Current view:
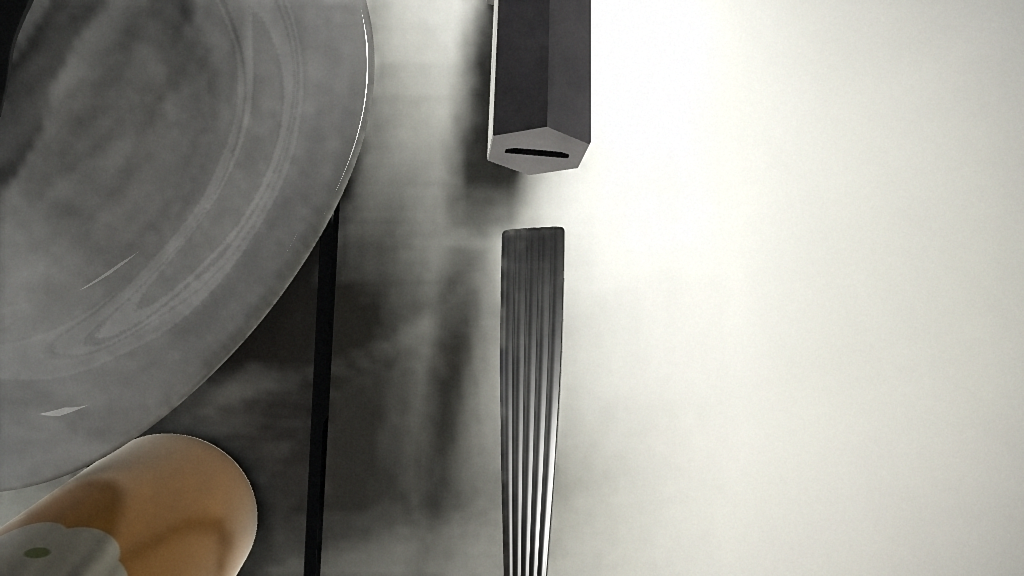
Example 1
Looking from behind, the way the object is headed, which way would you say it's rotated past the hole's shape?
Counterclockwise.
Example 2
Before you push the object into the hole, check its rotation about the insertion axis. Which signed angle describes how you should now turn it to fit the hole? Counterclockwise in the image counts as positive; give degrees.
-19°
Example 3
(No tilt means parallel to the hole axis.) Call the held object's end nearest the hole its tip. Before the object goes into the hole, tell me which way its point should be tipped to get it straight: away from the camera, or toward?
Toward
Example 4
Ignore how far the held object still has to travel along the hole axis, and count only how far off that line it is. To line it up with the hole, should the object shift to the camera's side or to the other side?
the other side
